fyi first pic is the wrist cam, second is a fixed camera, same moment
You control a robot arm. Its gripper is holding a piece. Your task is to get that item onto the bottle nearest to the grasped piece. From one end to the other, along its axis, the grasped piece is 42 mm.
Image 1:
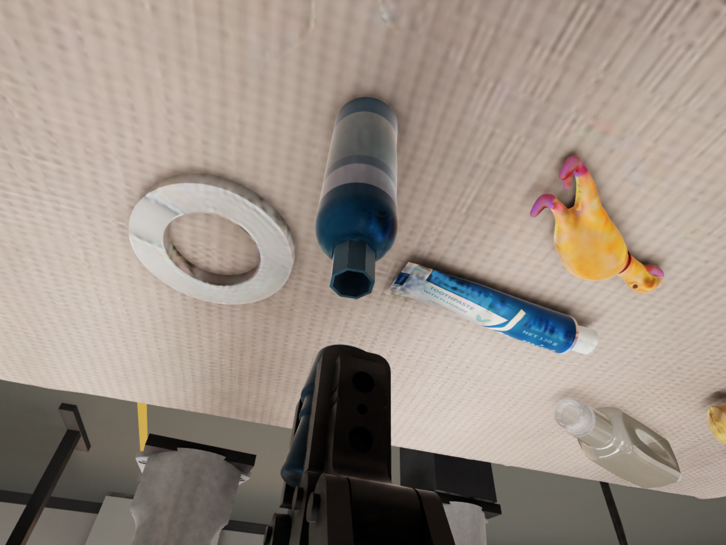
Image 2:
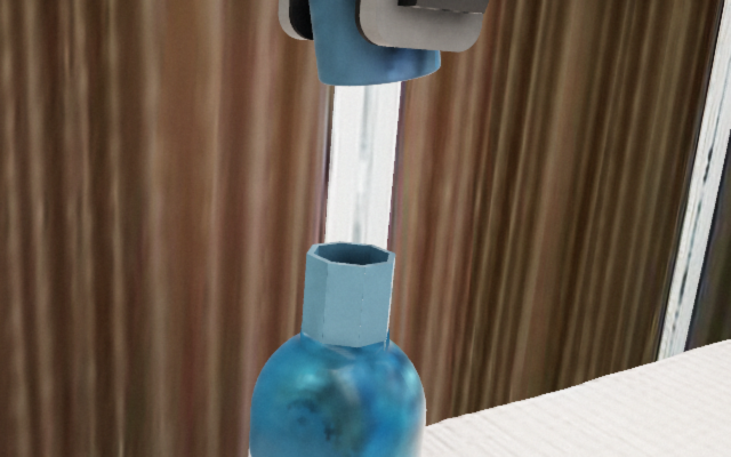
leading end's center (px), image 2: (379, 75)
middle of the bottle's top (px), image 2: (351, 253)
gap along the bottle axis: 36 mm

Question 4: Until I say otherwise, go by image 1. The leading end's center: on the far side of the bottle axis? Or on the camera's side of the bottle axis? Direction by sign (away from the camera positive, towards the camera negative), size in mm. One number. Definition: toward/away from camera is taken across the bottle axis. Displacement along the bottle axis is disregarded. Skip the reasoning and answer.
2

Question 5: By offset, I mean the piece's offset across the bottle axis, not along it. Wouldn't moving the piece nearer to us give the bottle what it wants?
Yes
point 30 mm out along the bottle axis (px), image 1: (346, 345)
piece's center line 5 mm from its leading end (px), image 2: (377, 48)
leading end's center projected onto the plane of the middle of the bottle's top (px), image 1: (355, 288)

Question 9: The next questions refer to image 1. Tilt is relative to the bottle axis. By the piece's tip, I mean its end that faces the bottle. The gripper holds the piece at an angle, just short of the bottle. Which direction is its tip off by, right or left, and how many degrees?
Right, 12 degrees

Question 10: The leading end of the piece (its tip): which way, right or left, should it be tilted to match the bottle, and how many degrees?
Left, 12°
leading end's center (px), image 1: (349, 365)
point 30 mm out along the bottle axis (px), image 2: (363, 106)
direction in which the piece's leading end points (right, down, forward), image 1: [0.24, -0.65, 0.73]
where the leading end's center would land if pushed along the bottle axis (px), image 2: (364, 254)
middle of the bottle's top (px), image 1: (351, 284)

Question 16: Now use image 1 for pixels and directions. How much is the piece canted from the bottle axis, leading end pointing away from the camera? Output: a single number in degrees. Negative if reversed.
4

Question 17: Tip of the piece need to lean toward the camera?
Yes
